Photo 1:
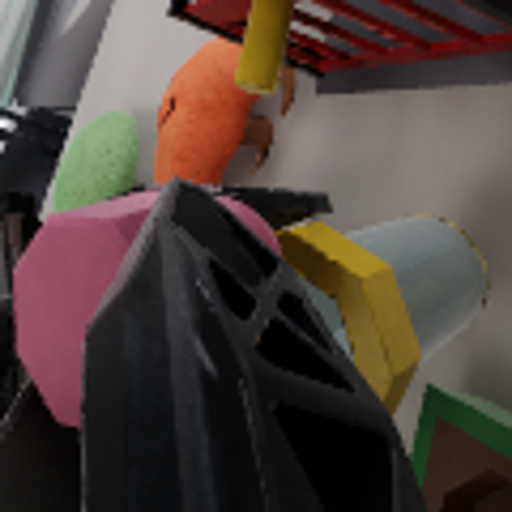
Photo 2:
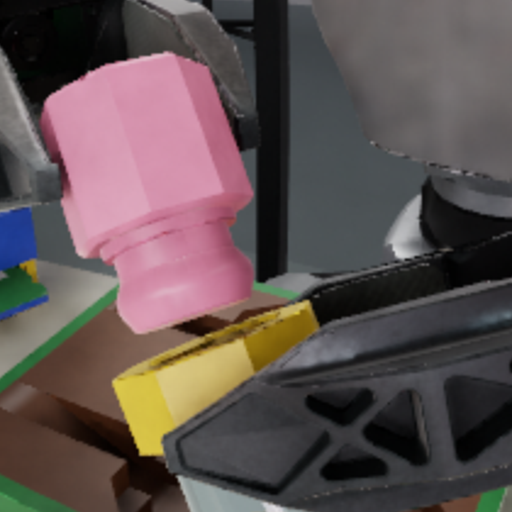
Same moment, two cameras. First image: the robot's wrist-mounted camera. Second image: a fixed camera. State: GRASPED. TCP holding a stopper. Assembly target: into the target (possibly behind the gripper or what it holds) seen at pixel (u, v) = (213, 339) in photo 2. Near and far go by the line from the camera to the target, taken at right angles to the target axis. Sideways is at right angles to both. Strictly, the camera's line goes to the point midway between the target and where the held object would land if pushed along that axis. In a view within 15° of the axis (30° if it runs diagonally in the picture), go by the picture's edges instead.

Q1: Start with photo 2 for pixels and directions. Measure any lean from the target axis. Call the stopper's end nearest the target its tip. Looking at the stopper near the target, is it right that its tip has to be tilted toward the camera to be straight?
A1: No
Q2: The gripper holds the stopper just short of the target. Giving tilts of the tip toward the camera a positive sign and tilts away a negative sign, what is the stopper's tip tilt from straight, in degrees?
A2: +4°
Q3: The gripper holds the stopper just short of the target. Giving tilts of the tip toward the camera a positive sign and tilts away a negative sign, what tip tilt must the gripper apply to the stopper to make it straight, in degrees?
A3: -4°
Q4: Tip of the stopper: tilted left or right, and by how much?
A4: Left by 4°
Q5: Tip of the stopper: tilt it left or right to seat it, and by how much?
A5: Right by 4°
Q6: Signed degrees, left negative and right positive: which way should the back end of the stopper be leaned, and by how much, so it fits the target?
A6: -4°
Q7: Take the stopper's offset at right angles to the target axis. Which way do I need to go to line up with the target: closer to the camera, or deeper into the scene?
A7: Deeper into the scene.
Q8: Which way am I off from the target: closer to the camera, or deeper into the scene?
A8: Closer to the camera.
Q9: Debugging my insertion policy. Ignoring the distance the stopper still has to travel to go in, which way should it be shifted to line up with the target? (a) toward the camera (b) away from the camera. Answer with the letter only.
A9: b
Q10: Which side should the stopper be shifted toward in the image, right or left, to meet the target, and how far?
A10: Right, 1 mm
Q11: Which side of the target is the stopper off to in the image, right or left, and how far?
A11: Left, 1 mm
